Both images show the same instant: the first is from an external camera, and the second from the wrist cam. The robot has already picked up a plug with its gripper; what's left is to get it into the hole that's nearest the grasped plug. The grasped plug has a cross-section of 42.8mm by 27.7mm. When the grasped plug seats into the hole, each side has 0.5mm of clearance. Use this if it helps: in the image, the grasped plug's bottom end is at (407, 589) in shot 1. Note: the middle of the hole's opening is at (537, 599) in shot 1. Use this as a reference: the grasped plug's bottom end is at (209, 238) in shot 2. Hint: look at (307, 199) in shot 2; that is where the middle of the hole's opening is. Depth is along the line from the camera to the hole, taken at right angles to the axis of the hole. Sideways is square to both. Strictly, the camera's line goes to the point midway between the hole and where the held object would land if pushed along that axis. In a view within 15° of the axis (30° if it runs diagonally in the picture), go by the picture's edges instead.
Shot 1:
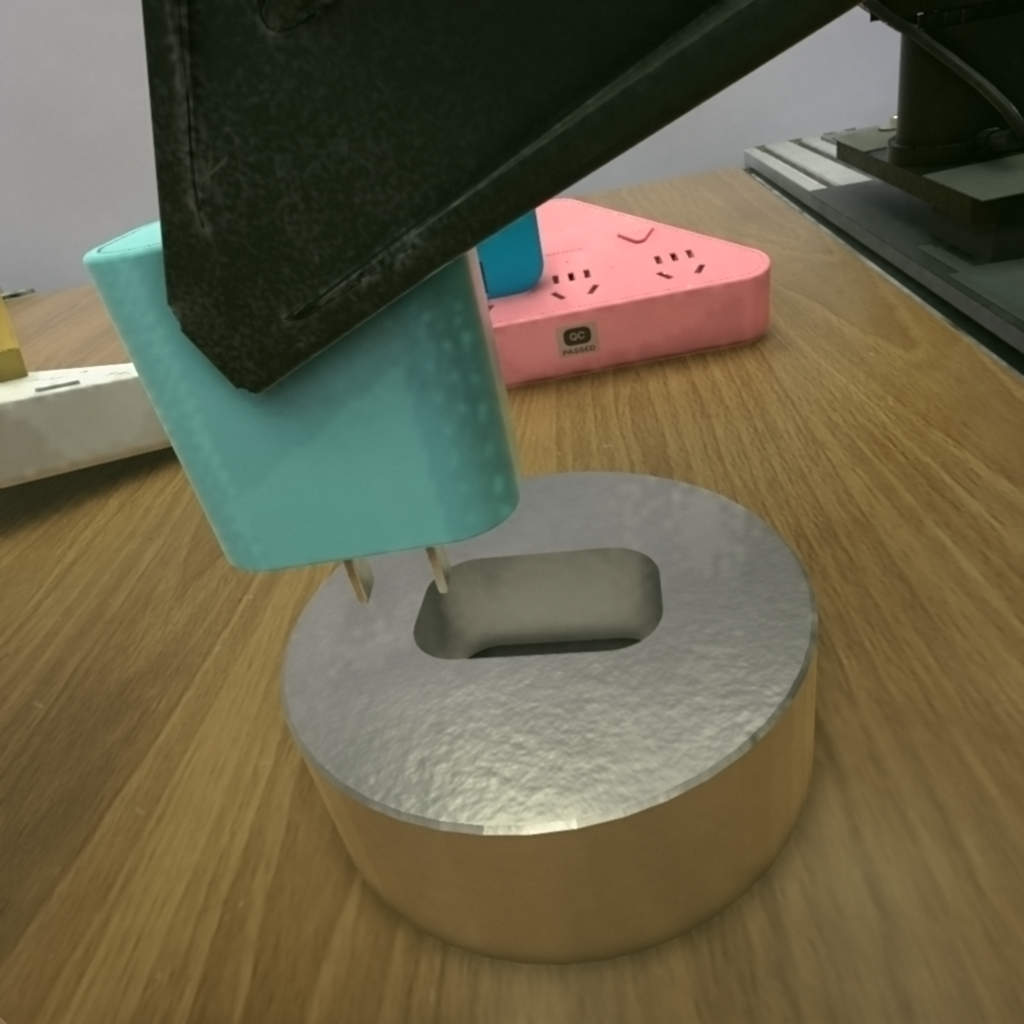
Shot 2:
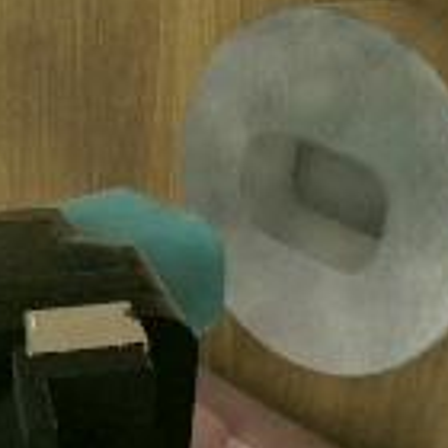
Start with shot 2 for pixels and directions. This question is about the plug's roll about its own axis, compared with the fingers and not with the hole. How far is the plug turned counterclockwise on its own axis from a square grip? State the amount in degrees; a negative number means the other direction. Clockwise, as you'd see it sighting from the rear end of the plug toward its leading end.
1

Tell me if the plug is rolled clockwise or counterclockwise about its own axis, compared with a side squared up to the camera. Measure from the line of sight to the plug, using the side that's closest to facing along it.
clockwise

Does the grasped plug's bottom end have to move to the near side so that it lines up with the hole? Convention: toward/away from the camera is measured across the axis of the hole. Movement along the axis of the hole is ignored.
yes

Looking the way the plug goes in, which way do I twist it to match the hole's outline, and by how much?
Clockwise, 6°

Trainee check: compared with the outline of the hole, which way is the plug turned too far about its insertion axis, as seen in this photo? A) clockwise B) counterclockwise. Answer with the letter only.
B
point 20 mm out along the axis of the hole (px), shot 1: (517, 505)
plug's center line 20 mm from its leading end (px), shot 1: (370, 481)
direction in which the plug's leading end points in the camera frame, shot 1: [0.19, 0.83, 0.52]
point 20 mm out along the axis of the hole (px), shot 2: (253, 220)
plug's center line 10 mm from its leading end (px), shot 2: (180, 249)
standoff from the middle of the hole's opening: 14.6 mm
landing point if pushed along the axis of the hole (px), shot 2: (248, 224)
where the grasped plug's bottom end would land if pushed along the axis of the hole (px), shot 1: (429, 658)
